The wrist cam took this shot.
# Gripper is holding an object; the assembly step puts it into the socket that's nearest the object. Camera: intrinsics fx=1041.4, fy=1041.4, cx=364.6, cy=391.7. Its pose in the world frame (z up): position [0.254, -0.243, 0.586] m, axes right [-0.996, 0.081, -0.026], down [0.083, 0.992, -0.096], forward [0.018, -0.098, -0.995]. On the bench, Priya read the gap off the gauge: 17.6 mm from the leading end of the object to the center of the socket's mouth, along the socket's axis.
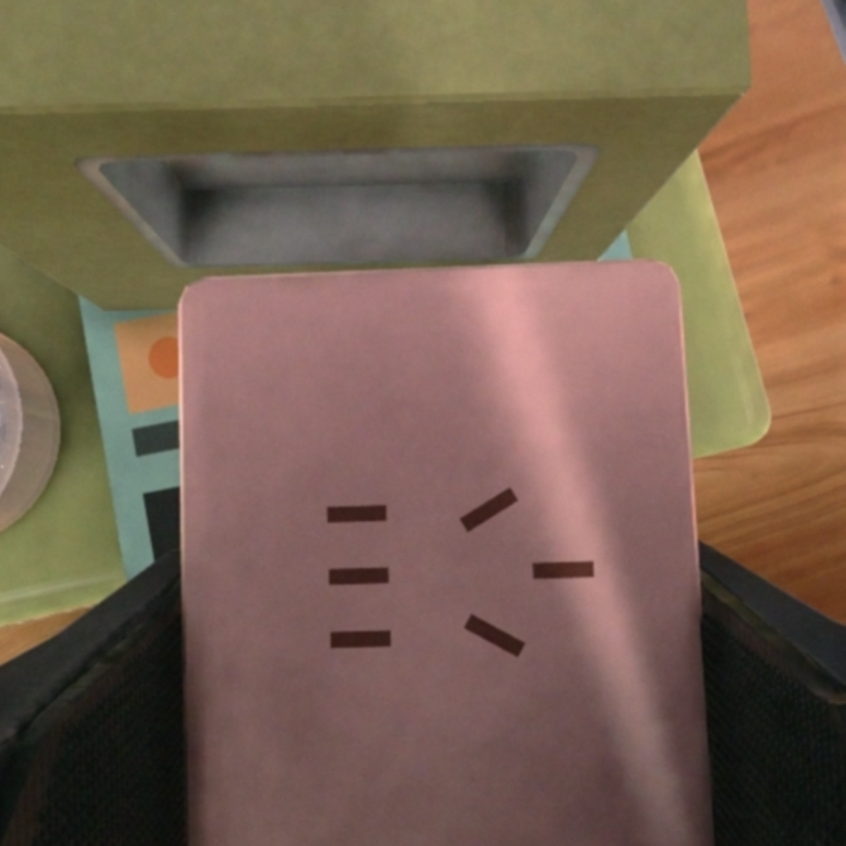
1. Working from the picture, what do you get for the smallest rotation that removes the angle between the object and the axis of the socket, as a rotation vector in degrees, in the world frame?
[-1, 0, -1]

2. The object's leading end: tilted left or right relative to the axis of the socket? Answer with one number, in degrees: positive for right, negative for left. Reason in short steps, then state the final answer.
Leading end at (423, 308)
50 mm back along its center line: (436, 663)
If it were straight, that would be at (431, 662)
The difference has a component of 5.1 px right
At about 7.2 px/mm, that's 5.1 / 7.2 = 0.7 mm
Its tail end leans asin(0.7 / 50) = 1° that way, so its leading end points left
Answer: -1

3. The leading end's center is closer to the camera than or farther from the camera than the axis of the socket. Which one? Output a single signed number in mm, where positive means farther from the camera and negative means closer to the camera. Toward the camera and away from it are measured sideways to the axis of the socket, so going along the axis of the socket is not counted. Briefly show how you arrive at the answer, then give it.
Leading end at (423, 308), socket at (346, 218)
Gap along the axis ≈ 17.6 mm
Pushed straight in, it lands at (420, 189)
Its miss has a component of 27.2 px closer to the camera
Scale that way ≈ 1.8 px/mm
Offset = 27.2 / 1.8 = 15.1 mm
Answer: -15.1

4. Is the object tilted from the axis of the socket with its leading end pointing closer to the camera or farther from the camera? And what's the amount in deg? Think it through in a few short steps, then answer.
If it were straight, the object would be seen about 80° from end-on
It's seen about 79° from end-on
Its tail end leans 80 - 79 = 1° closer to the camera, so its leading end points farther from the camera
Answer: 1° farther

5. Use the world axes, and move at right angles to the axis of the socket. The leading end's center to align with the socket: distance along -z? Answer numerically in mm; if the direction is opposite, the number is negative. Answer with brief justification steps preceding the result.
Move right ≈ -11.4 mm, along [-1.00, 0.06, -0.01]
Move farther from the camera ≈ 15.1 mm, along [0.01, 0.00, -1.00]
z: -11.4 × -0.01 + 15.1 × -1.0 = -15.0 mm
Answer: 15.0

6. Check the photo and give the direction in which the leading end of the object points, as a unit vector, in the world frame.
[-0.05, -1.00, -0.01]

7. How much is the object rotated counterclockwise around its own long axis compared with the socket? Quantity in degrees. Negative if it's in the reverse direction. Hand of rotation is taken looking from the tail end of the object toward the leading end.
1

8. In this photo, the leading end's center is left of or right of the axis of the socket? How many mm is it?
11.4 mm right

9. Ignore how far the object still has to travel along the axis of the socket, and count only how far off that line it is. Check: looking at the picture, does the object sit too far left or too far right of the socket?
Too far right

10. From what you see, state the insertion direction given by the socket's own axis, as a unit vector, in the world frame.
[-0.06, -1.00, 0.00]

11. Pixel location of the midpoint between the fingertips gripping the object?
(432, 541)

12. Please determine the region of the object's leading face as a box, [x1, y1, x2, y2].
[178, 252, 678, 346]

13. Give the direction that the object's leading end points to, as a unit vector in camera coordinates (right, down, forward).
[-0.03, -0.99, 0.11]

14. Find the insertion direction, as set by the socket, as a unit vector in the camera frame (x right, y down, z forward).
[-0.02, -1.00, 0.10]

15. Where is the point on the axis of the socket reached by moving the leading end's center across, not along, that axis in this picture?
(347, 326)

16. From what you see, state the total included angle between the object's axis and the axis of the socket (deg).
1
